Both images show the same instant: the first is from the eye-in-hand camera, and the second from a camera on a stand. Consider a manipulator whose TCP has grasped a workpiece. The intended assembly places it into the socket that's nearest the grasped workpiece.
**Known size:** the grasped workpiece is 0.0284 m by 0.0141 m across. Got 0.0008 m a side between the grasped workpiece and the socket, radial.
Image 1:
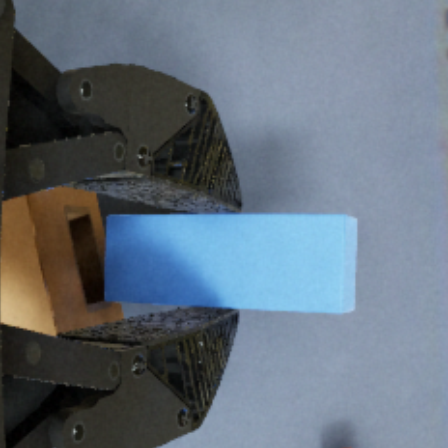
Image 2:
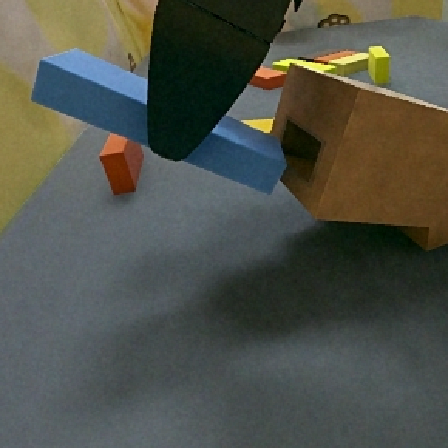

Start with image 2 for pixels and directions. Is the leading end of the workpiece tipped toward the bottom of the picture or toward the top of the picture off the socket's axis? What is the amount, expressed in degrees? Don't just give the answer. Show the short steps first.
Leading end at (275, 165)
50 mm back along its center line: (151, 113)
If it were straight, that would be at (143, 147)
The difference has a component of 35.4 px toward the top of the picture
At about 2.87 px/mm, that's 35.4 / 2.87 = 12.3 mm
Its tail end leans asin(12.3 / 50) = 14° that way, so its leading end points toward the bottom of the picture
Answer: Down, 14 deg
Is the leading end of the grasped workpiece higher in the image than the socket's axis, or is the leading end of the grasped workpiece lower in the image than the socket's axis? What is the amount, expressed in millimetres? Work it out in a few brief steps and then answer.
Leading end at (275, 165), socket at (297, 149)
Gap along the axis ≈ 6.3 mm
Pushed straight in, it lands at (288, 167)
Its miss has a component of 19.2 px toward the bottom of the picture
Scale that way ≈ 2.51 px/mm
Offset = 19.2 / 2.51 = 7.6 mm
Answer: Lower, 7.6 mm
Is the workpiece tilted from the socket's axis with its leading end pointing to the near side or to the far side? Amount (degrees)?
Near side, 10 deg
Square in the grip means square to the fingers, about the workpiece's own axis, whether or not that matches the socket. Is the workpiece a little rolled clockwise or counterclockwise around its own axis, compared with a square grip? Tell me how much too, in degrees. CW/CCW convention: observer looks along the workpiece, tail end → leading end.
Clockwise, 1 deg
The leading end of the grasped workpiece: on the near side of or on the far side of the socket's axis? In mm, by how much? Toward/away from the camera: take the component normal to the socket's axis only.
Far side, 4.9 mm
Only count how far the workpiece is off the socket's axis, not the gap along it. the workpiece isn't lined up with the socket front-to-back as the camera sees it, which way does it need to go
forward, toward the camera
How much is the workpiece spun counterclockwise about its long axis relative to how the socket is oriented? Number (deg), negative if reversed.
-5
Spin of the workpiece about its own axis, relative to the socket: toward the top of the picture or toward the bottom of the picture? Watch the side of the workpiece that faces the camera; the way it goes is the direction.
Down
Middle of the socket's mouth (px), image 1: (87, 257)
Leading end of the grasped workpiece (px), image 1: (116, 258)
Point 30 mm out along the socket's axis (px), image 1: (166, 234)
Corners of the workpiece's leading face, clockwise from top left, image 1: (105, 215), (129, 218), (127, 299), (103, 301)
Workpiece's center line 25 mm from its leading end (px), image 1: (177, 259)
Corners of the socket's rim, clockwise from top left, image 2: (288, 119), (322, 142), (308, 183), (277, 153)
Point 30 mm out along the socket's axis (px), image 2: (224, 137)
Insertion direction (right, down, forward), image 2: [0.89, 0.10, 0.44]
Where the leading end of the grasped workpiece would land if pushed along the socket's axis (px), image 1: (101, 263)
